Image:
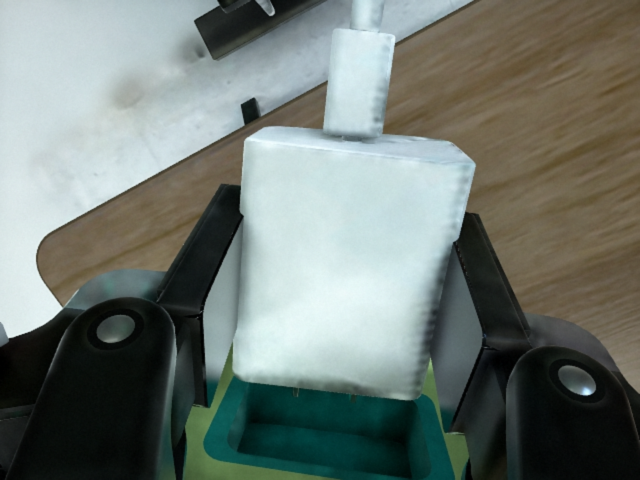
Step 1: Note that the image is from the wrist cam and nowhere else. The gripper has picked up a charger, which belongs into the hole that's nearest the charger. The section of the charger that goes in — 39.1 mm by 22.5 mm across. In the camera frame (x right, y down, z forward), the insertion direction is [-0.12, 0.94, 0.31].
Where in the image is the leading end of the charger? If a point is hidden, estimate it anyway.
[324, 391]

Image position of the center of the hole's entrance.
[330, 421]

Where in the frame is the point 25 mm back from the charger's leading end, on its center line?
[336, 293]

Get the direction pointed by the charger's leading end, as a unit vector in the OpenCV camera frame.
[-0.10, 0.93, 0.35]

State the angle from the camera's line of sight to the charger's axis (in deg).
51.0

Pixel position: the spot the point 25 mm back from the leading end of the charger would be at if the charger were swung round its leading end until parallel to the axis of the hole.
[338, 291]

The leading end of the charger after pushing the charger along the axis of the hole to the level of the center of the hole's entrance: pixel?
[320, 415]

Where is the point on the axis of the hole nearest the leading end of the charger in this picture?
[334, 397]

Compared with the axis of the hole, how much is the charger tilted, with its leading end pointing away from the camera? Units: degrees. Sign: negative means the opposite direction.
2.6

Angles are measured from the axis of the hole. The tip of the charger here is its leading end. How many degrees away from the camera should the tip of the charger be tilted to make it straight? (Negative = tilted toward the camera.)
-2.6°

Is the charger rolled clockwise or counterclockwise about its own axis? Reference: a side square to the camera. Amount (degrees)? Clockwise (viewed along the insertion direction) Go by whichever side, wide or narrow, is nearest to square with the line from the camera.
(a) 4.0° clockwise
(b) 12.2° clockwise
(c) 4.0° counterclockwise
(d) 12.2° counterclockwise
c

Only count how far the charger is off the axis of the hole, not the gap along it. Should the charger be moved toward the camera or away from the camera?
toward the camera

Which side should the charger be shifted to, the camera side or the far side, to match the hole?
The camera side, 1.5 mm.

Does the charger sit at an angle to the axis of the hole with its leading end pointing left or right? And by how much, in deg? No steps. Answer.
0.6° right

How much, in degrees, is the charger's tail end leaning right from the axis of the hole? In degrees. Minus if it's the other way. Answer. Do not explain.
-0.6

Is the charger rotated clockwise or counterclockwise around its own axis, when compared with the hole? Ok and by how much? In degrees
1.4° counterclockwise

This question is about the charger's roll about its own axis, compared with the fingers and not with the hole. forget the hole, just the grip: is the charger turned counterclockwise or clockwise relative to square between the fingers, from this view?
counterclockwise

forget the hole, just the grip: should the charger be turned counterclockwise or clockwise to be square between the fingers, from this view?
clockwise

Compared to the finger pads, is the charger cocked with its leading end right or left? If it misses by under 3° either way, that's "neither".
neither
